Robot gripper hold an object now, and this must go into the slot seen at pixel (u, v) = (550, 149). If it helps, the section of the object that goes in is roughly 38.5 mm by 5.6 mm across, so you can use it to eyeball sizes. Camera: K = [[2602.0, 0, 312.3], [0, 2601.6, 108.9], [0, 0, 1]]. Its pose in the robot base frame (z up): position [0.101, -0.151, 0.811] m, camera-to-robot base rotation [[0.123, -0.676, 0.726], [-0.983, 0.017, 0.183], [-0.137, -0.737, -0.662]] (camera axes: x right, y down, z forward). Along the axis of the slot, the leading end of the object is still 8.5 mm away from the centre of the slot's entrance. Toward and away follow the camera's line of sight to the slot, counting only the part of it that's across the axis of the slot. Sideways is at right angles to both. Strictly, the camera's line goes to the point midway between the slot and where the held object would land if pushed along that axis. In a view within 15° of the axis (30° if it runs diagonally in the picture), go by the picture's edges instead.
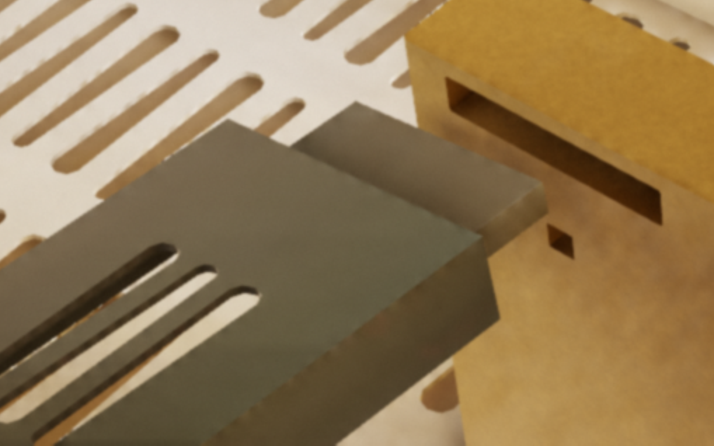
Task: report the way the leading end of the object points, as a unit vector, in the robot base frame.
[0.77, -0.64, -0.05]
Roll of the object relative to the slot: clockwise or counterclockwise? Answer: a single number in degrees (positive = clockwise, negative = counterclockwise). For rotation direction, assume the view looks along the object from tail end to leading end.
-9
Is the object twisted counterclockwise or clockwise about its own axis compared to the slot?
Counterclockwise
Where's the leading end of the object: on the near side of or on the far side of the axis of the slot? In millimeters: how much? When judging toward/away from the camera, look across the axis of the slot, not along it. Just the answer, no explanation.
Far side, 8 mm
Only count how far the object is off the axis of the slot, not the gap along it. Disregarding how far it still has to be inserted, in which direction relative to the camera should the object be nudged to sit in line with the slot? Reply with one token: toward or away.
toward
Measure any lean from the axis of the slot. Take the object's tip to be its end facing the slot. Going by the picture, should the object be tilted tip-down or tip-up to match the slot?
tip-up
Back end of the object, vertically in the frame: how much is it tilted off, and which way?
3°, up
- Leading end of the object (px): [448, 155]
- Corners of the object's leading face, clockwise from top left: [354, 100], [542, 181], [549, 214], [361, 131]
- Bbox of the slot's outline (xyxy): [444, 75, 662, 227]
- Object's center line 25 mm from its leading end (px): [319, 247]
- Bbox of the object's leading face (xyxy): [354, 100, 549, 214]
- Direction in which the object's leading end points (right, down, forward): [0.73, -0.49, 0.48]
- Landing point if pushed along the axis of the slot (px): [488, 122]
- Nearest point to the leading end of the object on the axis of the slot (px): [510, 183]
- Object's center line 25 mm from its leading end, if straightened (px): [324, 256]
